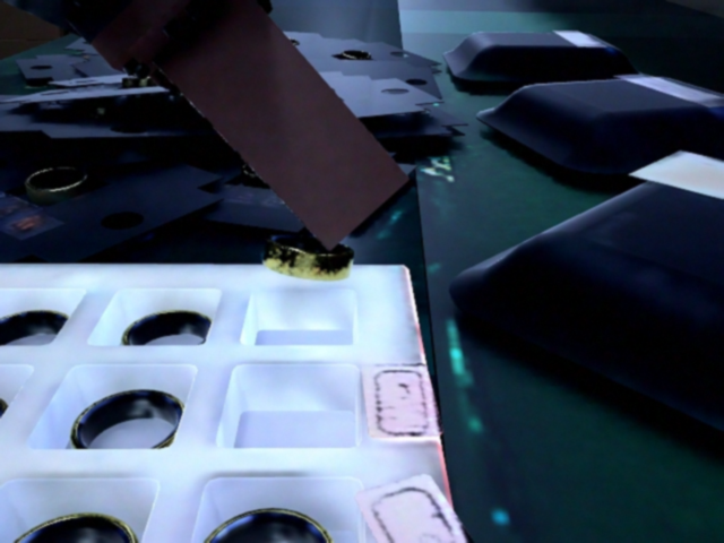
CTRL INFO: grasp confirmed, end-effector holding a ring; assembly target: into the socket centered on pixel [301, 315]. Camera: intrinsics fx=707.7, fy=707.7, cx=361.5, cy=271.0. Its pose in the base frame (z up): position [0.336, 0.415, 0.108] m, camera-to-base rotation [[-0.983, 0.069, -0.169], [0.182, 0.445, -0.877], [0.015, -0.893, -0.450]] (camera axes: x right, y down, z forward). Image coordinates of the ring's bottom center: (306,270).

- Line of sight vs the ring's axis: 77.9°
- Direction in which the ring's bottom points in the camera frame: [-0.16, 0.97, 0.20]
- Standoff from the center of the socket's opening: 6 mm
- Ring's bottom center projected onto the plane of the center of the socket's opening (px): (307,289)
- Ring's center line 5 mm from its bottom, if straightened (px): (306,253)
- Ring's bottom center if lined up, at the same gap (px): (301,294)

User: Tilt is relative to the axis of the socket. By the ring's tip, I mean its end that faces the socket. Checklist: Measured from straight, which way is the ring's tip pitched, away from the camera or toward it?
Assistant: The tip is pitched 14.3° toward the camera.

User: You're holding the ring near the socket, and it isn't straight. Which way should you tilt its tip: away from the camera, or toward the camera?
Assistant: away

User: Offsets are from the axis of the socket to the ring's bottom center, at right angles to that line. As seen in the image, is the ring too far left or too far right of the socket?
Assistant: Too far right

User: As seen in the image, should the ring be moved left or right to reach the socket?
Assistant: Left

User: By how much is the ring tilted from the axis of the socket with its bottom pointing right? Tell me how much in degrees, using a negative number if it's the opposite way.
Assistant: -9.7

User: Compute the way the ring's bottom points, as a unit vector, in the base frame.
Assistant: [0.19, 0.23, -0.96]

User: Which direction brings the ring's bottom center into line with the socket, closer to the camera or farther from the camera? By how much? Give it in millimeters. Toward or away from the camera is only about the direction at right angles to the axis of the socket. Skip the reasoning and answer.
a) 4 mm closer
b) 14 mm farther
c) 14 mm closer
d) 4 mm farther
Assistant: c

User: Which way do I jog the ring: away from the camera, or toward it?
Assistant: toward

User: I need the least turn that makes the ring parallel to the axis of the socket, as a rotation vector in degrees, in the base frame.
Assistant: [-13, 11, 0]
